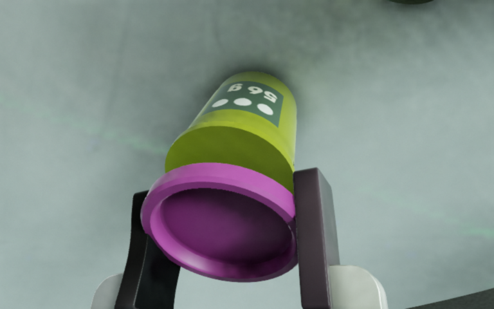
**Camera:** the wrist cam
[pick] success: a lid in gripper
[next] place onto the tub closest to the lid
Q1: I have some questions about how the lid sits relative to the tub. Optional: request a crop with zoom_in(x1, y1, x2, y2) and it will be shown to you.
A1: zoom_in(110, 20, 380, 290)
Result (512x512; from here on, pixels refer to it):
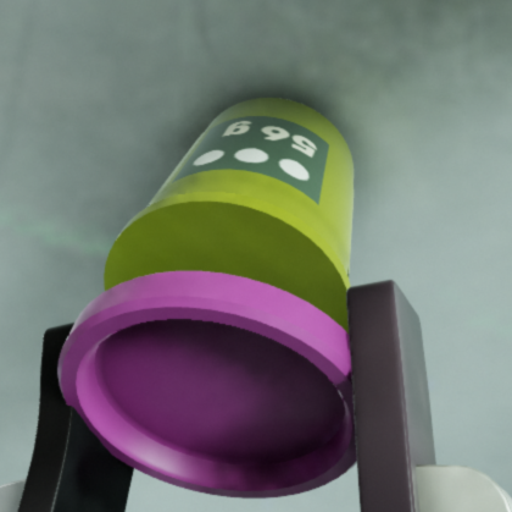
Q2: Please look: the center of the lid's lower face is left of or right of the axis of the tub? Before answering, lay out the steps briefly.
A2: Leading end at (221, 382), tub at (224, 306)
Gap along the axis ≈ 19.9 mm
Pushed straight on, it lands at (244, 301)
Its miss has a component of 17.3 px right
Scale that way ≈ 5.42 px/mm
Offset = 17.3 / 5.42 = 3.2 mm
Final answer: right
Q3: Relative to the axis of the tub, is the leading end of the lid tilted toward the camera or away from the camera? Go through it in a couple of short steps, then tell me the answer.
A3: If it were straight, the lid would be seen about 50° from end-on
It's seen about 54° from end-on
Its rear end leans 54 - 50 = 4° away from the camera, so its leading end points toward the camera
Final answer: toward
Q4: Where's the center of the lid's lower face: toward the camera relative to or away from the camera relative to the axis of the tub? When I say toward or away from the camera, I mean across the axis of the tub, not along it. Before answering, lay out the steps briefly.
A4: Leading end at (221, 382), tub at (224, 306)
Gap along the axis ≈ 19.9 mm
Pushed straight on, it lands at (244, 301)
Its miss has a component of 10.3 px toward the camera
Scale that way ≈ 3.95 px/mm
Offset = 10.3 / 3.95 = 2.6 mm
Final answer: toward
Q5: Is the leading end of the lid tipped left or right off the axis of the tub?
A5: left
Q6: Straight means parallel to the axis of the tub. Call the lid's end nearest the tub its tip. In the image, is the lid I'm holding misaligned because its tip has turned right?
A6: No
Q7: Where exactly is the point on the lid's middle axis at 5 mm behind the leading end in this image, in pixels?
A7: (214, 408)
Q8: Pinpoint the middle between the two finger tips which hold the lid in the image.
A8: (231, 312)
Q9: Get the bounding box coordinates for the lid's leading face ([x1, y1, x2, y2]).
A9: [71, 268, 376, 469]
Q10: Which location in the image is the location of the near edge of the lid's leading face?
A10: (255, 277)
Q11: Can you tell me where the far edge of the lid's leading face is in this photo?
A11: (195, 460)
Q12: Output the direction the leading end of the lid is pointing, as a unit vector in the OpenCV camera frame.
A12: [0.16, -0.67, 0.73]
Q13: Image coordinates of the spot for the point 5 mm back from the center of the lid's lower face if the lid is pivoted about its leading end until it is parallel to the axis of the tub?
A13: (214, 406)
